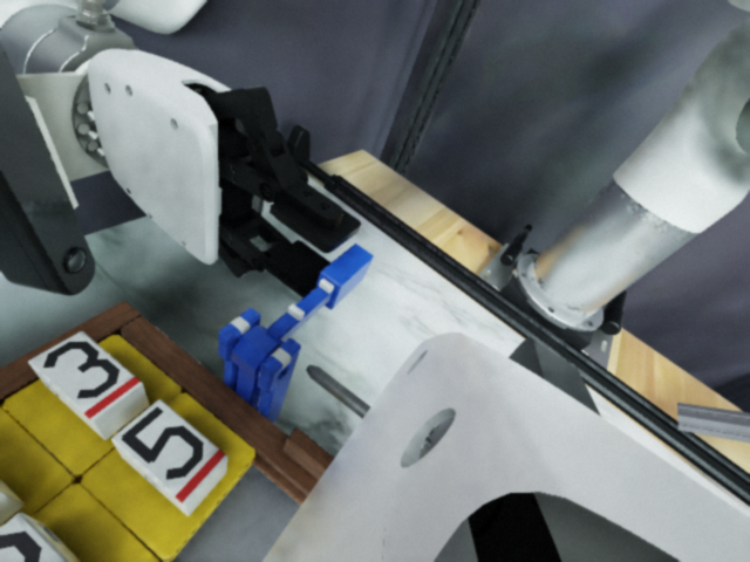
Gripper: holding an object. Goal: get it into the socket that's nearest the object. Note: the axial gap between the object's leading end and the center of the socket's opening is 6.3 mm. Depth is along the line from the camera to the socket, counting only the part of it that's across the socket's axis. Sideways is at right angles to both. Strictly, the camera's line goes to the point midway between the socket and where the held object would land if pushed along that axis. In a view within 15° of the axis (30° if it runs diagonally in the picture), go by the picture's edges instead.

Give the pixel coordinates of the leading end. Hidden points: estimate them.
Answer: (307, 367)
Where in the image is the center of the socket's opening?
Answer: (284, 371)
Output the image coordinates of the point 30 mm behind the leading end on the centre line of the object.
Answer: (361, 408)
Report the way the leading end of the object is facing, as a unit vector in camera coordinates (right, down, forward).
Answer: [-0.81, -0.57, 0.16]
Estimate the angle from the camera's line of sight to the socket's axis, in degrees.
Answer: 78.0 degrees
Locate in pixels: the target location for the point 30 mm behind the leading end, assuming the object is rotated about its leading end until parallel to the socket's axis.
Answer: (361, 409)
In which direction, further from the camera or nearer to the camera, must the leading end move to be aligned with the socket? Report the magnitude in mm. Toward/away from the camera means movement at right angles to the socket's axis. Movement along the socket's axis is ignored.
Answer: Can't tell exactly from this view: probably between 5 mm nearer and 5 mm further. I'd look again from closer, or from another side.
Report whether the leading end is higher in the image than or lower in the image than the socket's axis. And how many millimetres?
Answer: Higher, 8 mm
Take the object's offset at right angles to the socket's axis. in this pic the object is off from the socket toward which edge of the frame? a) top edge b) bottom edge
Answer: a
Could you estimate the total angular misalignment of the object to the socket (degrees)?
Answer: 0.2 degrees
